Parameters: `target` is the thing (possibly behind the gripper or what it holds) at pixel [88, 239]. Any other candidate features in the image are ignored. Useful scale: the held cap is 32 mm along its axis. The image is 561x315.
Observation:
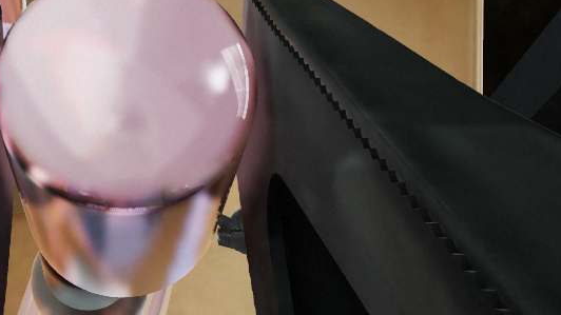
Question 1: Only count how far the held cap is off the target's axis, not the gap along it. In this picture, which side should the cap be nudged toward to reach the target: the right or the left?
It should be nudged toward the left.

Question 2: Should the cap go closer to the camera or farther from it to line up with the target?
Farther

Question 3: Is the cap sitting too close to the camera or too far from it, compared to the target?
Too close

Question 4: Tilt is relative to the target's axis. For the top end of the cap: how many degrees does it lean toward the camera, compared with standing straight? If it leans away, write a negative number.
+4°
